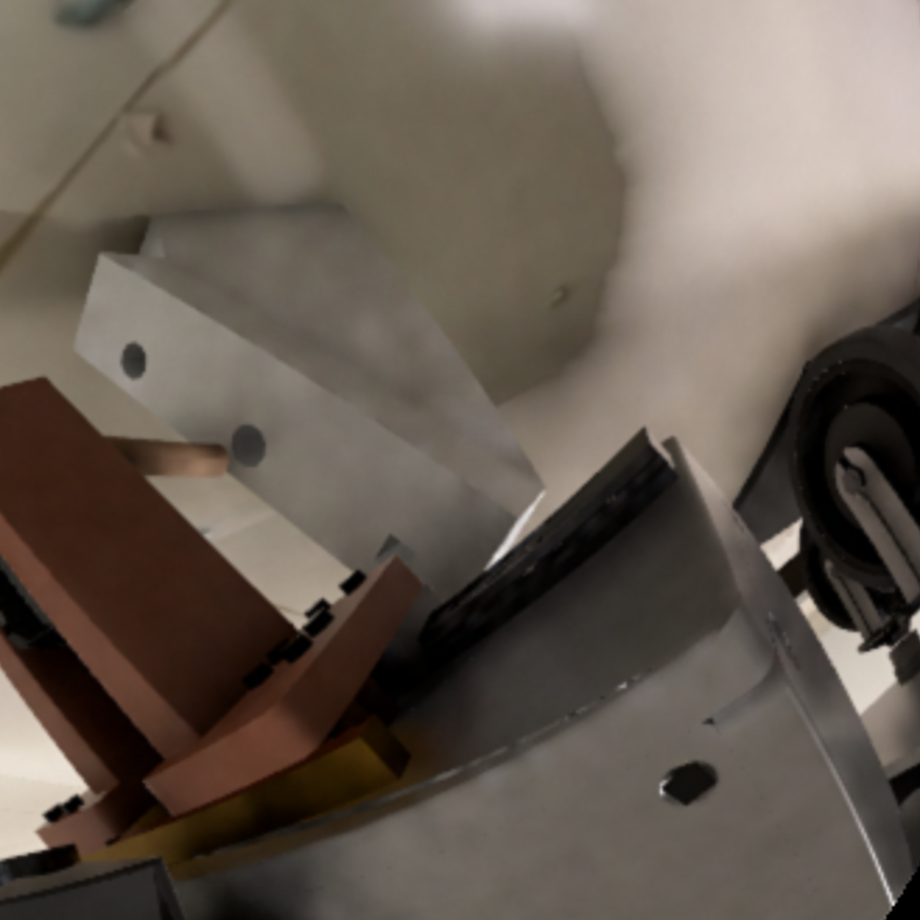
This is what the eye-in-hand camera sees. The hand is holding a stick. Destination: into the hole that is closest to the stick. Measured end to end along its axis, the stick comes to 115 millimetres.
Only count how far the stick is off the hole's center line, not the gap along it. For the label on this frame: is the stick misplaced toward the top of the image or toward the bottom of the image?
Bottom

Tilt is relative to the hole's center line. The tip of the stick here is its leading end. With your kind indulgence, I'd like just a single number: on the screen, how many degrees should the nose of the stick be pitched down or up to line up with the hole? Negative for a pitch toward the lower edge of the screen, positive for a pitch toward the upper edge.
+12°

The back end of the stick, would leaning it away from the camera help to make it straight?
No

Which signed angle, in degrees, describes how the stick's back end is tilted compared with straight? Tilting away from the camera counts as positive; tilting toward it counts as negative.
+8°

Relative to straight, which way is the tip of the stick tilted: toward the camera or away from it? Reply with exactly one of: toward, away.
toward

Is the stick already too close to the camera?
No

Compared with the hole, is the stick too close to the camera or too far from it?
Too far

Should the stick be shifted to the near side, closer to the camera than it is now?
Yes
